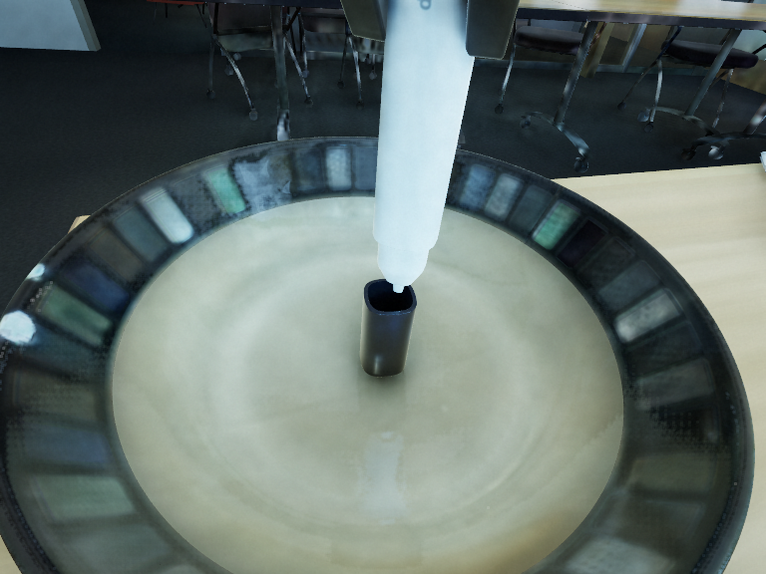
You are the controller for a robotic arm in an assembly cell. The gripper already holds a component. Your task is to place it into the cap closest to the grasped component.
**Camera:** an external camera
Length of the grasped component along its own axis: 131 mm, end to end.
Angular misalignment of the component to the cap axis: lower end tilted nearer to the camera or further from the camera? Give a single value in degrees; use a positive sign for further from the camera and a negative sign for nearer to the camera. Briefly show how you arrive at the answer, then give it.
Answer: Lower end at (398, 290)
50 mm back along its center line: (417, 145)
If it were straight, that would be at (417, 139)
The difference has a component of 6.1 px nearer to the camera
At about 1.61 px/mm, that's 6.1 / 1.61 = 3.8 mm
Its upper end leans asin(3.8 / 50) = 4° that way, so its lower end points further from the camera
=> 4

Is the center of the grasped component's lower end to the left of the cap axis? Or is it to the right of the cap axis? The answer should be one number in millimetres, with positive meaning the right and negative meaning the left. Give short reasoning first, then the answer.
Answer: Lower end at (398, 290), cap at (390, 295)
Gap along the axis ≈ 4.6 mm
Pushed straight in, it lands at (396, 300)
Its miss has a component of 7.3 px to the right
Scale that way ≈ 2.95 px/mm
Offset = 7.3 / 2.95 = 2.5 mm
=> 2.5

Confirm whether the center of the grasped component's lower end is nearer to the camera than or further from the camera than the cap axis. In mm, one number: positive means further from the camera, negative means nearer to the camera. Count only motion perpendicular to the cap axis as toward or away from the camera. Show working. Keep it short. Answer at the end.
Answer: Lower end at (398, 290), cap at (390, 295)
Gap along the axis ≈ 4.6 mm
Pushed straight in, it lands at (396, 300)
Its miss has a component of 4.0 px nearer to the camera
Scale that way ≈ 2.03 px/mm
Offset = 4.0 / 2.03 = 2.0 mm
=> -2.0

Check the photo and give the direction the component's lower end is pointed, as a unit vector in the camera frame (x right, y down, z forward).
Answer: [-0.06, 0.69, 0.72]
